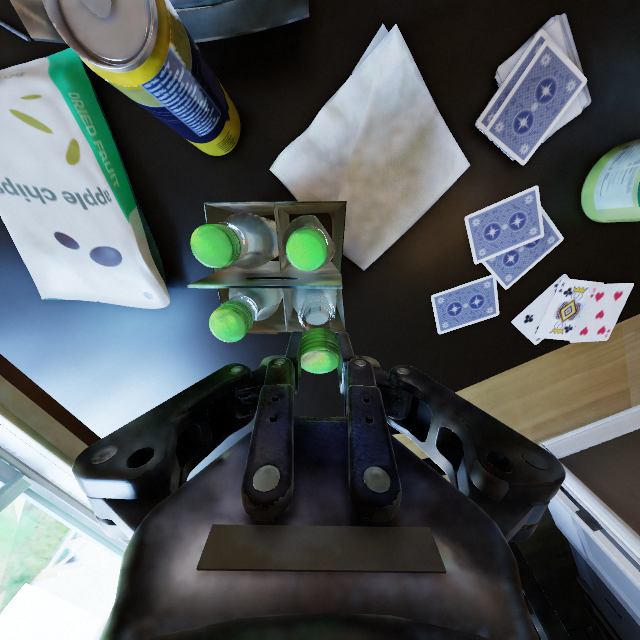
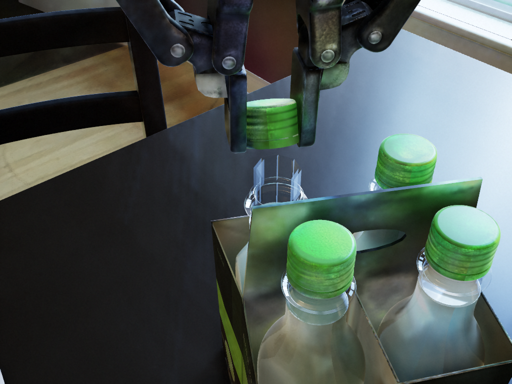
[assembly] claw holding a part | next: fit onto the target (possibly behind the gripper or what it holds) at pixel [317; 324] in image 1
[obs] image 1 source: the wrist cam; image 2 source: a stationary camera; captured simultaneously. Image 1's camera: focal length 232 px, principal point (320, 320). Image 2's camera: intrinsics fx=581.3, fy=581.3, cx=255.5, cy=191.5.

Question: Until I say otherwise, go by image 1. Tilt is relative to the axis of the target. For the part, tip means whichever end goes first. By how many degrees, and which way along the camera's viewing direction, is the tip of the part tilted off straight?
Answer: 24° toward the camera
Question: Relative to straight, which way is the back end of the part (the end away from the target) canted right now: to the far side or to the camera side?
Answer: Far side
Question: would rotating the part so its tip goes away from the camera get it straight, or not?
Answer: yes
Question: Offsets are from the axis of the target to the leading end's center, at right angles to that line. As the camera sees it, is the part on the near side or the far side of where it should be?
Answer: the far side
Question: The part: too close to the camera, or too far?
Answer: Too far
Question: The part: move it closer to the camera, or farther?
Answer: Closer
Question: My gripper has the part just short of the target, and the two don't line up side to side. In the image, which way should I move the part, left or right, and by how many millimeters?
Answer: Left, 0.8 mm
